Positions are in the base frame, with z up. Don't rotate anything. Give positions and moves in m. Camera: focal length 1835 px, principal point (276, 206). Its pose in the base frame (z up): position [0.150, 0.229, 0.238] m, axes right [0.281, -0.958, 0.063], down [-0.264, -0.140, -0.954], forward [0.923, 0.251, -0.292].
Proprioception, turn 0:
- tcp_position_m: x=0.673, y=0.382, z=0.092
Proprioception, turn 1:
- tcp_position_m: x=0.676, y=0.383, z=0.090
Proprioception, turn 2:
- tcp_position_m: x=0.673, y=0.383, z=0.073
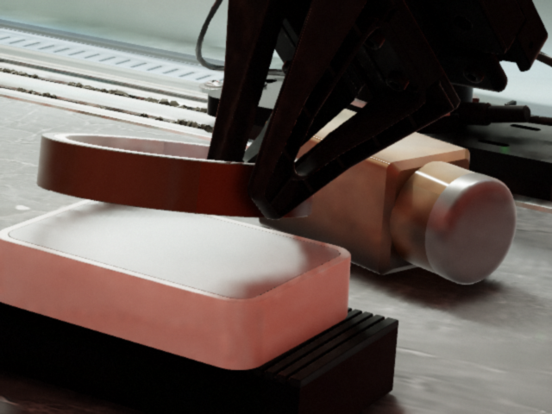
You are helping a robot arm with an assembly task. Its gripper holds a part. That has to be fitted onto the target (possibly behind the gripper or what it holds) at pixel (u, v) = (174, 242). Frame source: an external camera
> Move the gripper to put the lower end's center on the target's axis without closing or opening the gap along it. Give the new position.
x=0.665, y=0.380, z=0.073

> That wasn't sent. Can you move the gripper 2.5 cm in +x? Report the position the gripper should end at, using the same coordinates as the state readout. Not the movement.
x=0.698, y=0.383, z=0.073

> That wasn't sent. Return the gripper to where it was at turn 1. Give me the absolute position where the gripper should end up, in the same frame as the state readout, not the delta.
x=0.676, y=0.383, z=0.090
